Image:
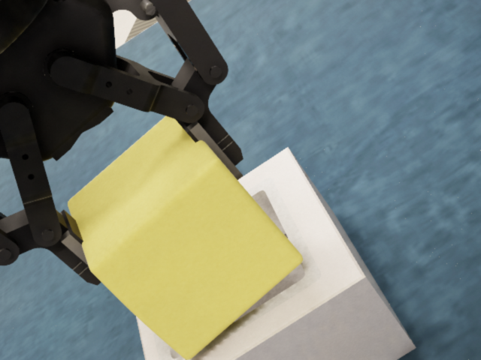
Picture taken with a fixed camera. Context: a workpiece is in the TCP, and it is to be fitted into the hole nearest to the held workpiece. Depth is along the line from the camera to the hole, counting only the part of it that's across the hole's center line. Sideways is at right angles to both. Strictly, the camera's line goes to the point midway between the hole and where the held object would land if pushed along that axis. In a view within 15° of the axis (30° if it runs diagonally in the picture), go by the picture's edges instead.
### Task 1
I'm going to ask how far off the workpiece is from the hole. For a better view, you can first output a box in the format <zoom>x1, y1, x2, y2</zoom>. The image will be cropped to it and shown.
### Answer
<zoom>90, 70, 380, 360</zoom>
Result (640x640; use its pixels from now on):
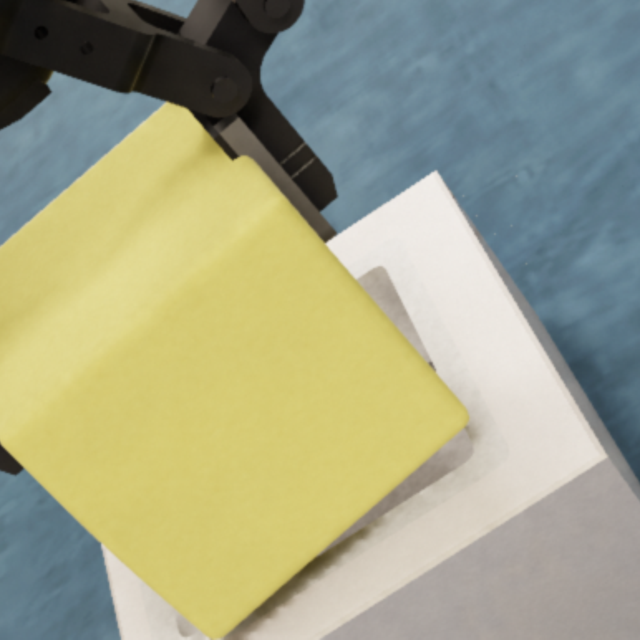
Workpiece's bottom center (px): [293, 456]
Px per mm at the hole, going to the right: 4.4
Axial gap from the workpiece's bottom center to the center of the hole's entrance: 4.9 mm
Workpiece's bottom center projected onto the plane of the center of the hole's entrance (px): [304, 468]

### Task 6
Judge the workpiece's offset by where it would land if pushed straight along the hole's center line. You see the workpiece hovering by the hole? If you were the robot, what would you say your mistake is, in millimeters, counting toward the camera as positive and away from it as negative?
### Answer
+11.4 mm

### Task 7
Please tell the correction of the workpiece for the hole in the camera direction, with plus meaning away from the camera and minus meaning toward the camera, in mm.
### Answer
+11.4 mm

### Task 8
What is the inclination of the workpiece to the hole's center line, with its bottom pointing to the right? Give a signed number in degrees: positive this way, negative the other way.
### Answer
2

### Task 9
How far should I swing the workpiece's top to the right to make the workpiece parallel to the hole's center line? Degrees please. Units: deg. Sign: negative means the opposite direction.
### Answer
2

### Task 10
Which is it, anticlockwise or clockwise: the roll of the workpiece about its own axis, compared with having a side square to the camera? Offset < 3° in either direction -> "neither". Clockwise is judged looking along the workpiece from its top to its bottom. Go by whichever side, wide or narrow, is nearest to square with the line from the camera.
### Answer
Clockwise

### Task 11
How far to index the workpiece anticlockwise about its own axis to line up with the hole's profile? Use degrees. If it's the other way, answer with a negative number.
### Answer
-10

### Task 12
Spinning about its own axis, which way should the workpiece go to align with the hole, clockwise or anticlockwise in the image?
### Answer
It should go clockwise.

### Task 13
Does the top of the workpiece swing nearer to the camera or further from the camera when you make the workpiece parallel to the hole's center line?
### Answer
Nearer
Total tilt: 6°
